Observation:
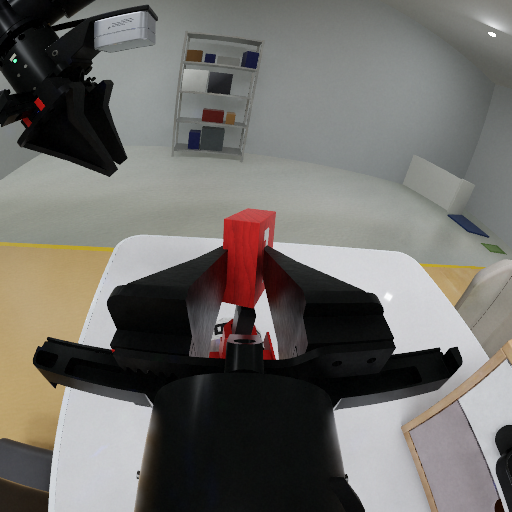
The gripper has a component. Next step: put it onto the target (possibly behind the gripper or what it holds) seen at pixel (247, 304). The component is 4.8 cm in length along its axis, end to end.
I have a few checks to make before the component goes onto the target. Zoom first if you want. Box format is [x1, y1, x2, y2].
[200, 220, 330, 350]
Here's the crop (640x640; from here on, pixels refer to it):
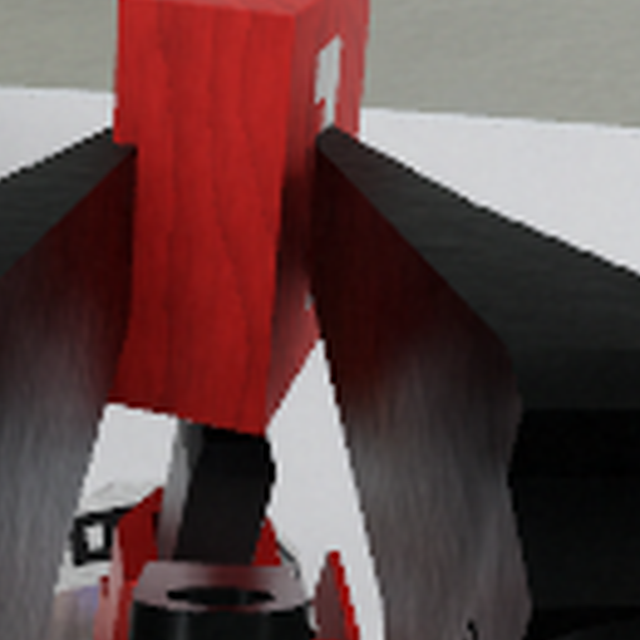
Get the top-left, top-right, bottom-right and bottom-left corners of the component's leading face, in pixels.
[213, 276], [343, 299], [263, 437], [106, 404]
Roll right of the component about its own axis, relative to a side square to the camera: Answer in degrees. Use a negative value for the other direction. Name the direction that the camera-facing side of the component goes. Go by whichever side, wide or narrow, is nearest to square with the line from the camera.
-16
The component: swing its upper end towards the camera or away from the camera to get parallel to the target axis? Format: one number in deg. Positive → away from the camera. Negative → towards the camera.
-16
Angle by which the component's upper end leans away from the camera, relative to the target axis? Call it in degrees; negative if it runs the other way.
+16
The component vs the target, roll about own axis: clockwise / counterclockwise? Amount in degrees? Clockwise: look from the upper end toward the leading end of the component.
Clockwise, 23°
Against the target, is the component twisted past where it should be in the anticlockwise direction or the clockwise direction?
clockwise
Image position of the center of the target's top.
[233, 417]
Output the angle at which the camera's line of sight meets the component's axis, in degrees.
63°
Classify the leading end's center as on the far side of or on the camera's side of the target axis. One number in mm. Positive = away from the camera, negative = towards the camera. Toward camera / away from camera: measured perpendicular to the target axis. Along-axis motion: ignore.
+0.8
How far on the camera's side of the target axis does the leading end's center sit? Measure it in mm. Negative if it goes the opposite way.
-0.8
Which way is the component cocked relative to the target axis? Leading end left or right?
Right
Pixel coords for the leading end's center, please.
[235, 347]
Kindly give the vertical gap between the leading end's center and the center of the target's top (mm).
11.9 mm
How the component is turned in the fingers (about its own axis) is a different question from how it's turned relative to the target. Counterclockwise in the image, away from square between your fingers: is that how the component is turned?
No
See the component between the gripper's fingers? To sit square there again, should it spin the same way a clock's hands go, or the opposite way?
It should spin the opposite way to a clock's hands, by 17°.
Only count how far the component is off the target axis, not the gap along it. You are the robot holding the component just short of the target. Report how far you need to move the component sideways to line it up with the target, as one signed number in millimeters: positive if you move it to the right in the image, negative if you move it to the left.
+1.8 mm
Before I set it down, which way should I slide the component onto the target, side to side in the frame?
Right
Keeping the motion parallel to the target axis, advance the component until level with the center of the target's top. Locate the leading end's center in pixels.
[221, 410]
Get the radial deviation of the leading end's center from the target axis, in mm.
2.0 mm
